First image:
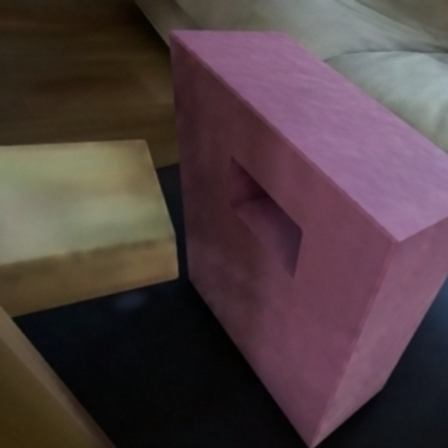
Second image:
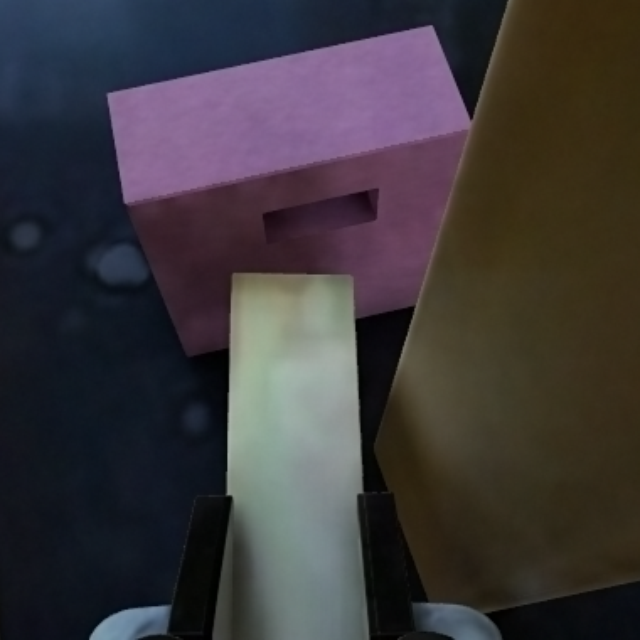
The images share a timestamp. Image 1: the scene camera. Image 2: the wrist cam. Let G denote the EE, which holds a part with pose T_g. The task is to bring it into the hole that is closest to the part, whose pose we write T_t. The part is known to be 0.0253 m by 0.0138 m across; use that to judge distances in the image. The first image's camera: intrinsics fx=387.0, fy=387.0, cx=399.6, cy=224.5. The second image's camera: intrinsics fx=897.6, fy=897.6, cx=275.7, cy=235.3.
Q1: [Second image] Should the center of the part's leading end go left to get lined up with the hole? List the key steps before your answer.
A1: Leading end at [290, 287], hole at [321, 216]
Gap along the axis ≈ 15.1 mm
Pushed straight in, it lands at [275, 227]
Its miss has a component of 47.2 px left
Scale that way ≈ 4.5 px/mm
Offset = 47.2 / 4.5 = 10.5 mm
Answer: No

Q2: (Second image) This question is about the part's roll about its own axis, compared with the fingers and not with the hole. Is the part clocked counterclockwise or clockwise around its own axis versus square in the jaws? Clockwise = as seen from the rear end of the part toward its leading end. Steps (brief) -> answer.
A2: Across its leading end, its midline runs from [231, 286] to [349, 288]
Square in the fingers, that would run from [231, 288] to [349, 285]
So it's rolled about 6° clockwise
Answer: Clockwise

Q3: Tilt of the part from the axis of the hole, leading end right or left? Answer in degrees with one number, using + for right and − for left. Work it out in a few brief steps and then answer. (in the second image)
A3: Leading end at [290, 287]
50 mm back along its center line: [293, 528]
If it were straight, that would be at [349, 521]
The difference has a component of 55.4 px left
At about 5.33 px/mm, that's 55.4 / 5.33 = 10.4 mm
Its rear end leans asin(10.4 / 50) = 12° that way, so its leading end points right
Answer: +12

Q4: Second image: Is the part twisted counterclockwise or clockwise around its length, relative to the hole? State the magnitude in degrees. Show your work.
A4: Across its leading end, its midline runs from [231, 286] to [349, 288]
Matched to the hole, that would run from [231, 288] to [349, 285]
So it's rolled about 6° clockwise
Answer: 6° clockwise
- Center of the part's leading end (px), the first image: [162, 207]
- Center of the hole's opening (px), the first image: [262, 216]
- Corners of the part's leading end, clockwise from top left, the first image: [145, 137], [176, 234], [179, 279], [151, 187]
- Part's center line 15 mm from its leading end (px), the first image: [62, 221]
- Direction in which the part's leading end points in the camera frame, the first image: [0.79, -0.18, 0.58]
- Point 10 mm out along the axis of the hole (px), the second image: [332, 255]
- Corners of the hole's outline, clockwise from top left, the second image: [262, 213], [379, 187], [376, 220], [266, 244]
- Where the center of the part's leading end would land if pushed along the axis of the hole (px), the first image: [236, 188]
